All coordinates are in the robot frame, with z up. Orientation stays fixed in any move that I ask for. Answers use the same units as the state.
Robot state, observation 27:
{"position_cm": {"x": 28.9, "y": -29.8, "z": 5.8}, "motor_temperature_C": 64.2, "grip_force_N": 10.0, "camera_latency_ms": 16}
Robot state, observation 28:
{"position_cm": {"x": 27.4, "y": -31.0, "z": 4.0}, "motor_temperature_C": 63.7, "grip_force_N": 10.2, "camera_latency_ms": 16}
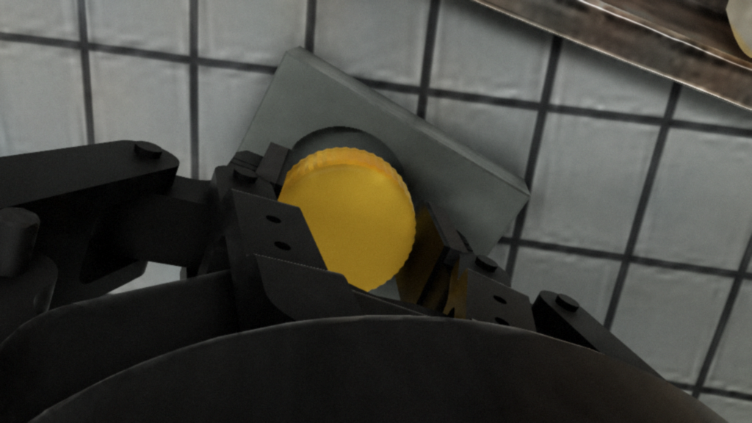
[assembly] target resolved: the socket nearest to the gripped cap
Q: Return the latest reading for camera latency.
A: 16 ms
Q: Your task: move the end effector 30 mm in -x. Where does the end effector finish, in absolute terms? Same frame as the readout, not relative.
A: {"x": 24.4, "y": -31.0, "z": 4.0}
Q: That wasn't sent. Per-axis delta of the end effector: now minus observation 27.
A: {"x": -1.5, "y": -1.2, "z": -1.8}
